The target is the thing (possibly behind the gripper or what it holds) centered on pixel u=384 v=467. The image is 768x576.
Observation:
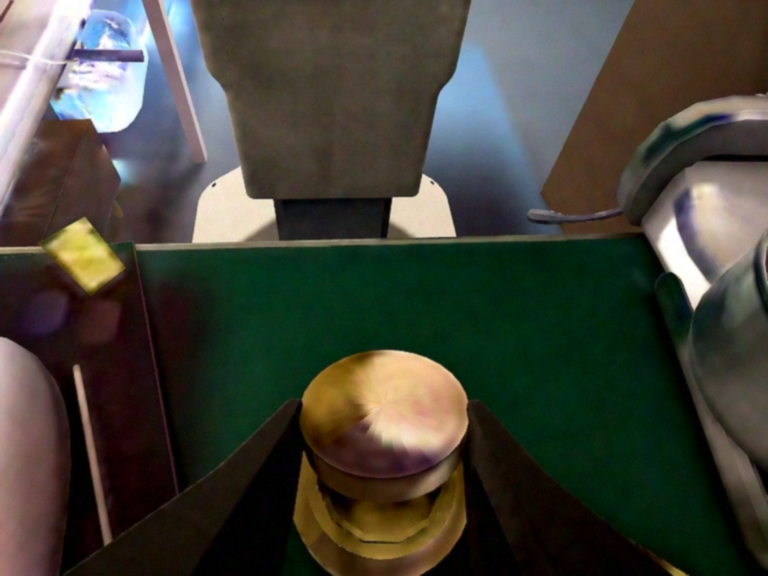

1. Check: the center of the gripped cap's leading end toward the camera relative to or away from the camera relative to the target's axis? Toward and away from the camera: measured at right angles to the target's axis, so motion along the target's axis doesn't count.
Away
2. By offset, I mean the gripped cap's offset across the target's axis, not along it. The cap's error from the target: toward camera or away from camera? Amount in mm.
Away from camera, 6.3 mm.
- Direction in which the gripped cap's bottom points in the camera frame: [0.02, 0.85, 0.53]
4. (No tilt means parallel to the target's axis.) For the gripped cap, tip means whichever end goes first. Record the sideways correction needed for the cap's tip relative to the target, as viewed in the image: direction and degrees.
Left, 12°
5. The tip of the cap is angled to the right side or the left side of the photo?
It is angled to the right side.
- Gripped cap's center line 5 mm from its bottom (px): (384, 414)
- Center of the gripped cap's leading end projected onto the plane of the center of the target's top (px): (381, 440)
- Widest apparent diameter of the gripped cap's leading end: 164 px
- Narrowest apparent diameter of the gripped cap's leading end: 129 px
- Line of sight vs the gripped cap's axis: 41 degrees
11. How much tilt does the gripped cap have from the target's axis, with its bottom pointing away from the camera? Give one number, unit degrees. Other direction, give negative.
-21
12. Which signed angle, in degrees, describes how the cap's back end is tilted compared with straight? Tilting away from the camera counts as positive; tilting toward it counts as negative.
+21°
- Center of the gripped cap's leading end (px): (384, 428)
